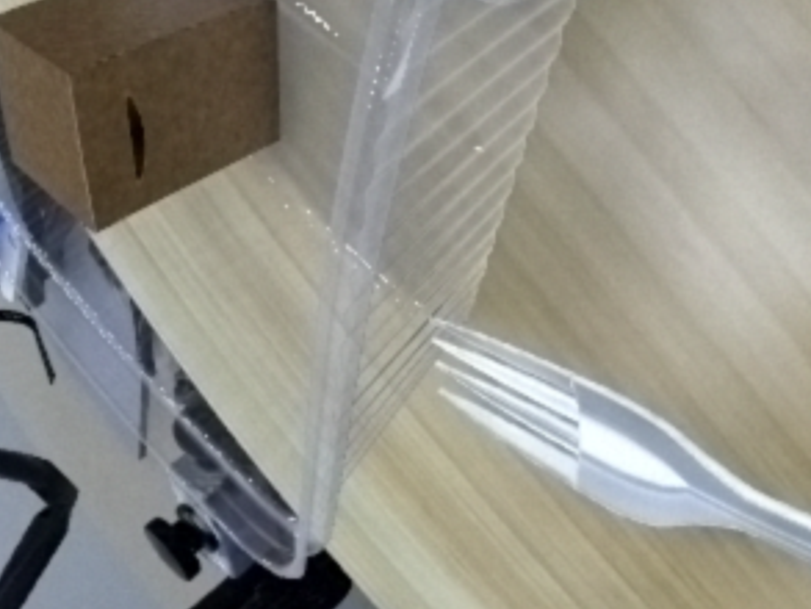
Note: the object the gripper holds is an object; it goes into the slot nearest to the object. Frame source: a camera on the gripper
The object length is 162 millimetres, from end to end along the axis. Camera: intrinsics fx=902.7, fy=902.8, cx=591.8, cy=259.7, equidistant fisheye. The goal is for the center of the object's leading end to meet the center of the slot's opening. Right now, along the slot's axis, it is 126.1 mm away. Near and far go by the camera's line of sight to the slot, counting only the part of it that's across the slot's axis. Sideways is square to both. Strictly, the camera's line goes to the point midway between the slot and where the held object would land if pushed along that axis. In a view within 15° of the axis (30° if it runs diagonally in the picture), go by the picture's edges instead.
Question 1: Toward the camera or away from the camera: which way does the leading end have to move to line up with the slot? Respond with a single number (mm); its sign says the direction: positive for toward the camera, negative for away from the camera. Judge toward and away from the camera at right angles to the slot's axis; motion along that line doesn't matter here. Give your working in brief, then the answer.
Leading end at (433, 352), slot at (137, 137)
Gap along the axis ≈ 126.1 mm
Pushed straight in, it lands at (94, 124)
Its miss has a component of 43.5 px toward the camera
Scale that way ≈ 2.69 px/mm
Offset = 43.5 / 2.69 = 16.2 mm
Answer: -16.2
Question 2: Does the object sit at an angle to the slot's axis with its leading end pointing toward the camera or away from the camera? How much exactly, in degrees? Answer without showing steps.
Away, 11°
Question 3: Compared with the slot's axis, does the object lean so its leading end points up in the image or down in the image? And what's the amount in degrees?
Down, 3°
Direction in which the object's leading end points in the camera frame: [-0.79, -0.31, 0.52]
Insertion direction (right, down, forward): [-0.83, -0.43, 0.36]
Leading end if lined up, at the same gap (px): (473, 353)
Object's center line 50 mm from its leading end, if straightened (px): (654, 486)
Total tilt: 12°
